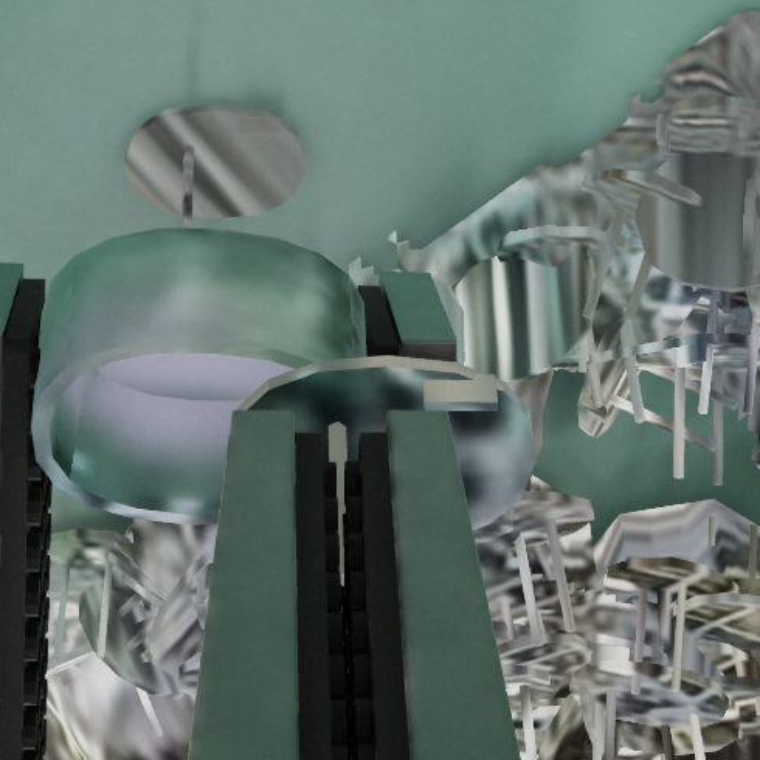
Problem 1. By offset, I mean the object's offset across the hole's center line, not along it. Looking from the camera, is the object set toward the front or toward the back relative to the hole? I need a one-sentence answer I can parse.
It is set toward the front.
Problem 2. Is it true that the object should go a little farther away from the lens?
Yes
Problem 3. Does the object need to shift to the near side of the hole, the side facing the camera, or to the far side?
far
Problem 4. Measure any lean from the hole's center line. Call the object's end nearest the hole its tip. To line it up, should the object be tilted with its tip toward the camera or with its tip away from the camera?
Tilt it 5° with its tip toward the camera.
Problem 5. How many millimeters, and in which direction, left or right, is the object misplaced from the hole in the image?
14.3 mm, right
